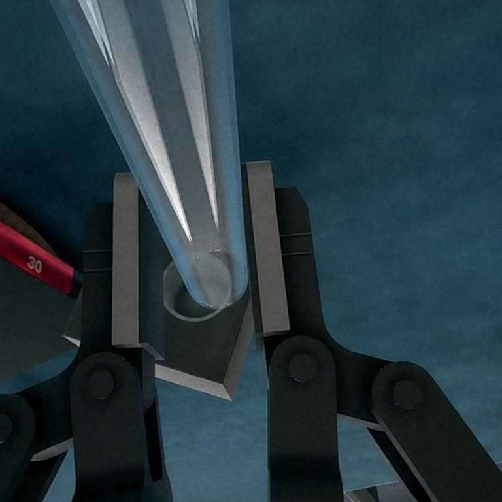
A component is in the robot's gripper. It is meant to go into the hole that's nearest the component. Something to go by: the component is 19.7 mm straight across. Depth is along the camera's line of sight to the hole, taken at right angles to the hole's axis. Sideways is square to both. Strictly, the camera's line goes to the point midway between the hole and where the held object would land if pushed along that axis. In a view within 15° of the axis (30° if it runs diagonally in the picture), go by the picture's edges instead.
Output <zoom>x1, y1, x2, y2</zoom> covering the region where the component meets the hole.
<zoom>110, 190, 330, 410</zoom>
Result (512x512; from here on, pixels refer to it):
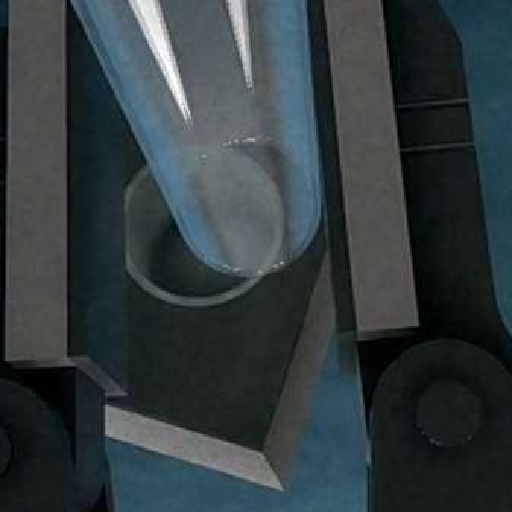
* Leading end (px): [249, 206]
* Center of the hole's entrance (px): [199, 223]
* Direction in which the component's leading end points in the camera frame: [0.01, 0.30, 0.95]
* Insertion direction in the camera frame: [0.04, 0.36, 0.93]
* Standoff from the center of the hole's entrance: 1.7 mm
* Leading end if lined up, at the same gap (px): [198, 219]
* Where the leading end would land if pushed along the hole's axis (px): [250, 210]
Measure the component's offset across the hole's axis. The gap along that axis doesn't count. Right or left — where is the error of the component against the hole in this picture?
Right
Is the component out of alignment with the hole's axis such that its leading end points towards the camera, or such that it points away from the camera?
Away
